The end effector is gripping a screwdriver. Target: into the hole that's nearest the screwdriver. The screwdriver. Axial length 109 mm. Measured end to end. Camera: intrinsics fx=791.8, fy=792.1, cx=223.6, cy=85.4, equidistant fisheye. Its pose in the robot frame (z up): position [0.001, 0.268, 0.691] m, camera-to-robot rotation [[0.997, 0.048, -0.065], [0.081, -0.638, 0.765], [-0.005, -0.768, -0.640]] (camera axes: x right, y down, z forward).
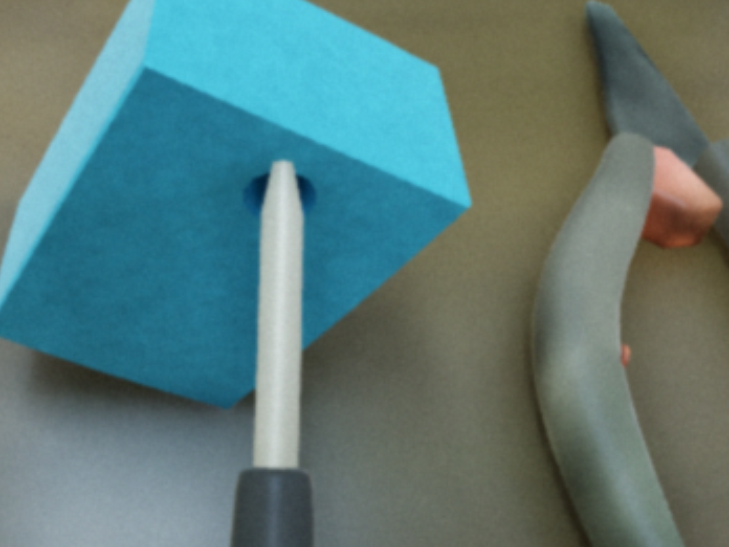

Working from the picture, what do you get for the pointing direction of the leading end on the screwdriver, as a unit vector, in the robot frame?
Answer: [-0.03, 0.90, 0.44]

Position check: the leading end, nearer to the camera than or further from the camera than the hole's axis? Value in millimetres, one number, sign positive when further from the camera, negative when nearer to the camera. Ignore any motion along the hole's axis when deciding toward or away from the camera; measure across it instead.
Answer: -7

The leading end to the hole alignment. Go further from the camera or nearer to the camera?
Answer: Further

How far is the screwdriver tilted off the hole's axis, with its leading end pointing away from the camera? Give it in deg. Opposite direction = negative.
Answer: -26

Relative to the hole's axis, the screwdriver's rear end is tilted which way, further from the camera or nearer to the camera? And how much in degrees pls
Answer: 26 deg further

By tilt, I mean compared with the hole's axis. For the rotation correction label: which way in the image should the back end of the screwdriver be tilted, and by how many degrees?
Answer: Right, 2°

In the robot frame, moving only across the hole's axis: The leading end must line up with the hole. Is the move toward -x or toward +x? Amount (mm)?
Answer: 0 mm

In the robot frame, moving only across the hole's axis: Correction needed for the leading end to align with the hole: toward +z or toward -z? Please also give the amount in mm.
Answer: 7 mm -z

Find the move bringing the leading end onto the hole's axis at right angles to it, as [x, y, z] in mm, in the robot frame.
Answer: [0.0, 0.0, -6.6]

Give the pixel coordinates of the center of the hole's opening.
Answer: (279, 197)

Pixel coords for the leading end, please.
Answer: (282, 163)

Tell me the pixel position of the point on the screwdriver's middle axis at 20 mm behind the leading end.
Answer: (279, 337)

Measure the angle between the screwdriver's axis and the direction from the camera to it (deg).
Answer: 71

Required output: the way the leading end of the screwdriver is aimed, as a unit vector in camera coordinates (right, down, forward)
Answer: [0.04, -0.91, 0.41]

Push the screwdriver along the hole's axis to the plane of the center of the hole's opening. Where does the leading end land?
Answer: (282, 159)
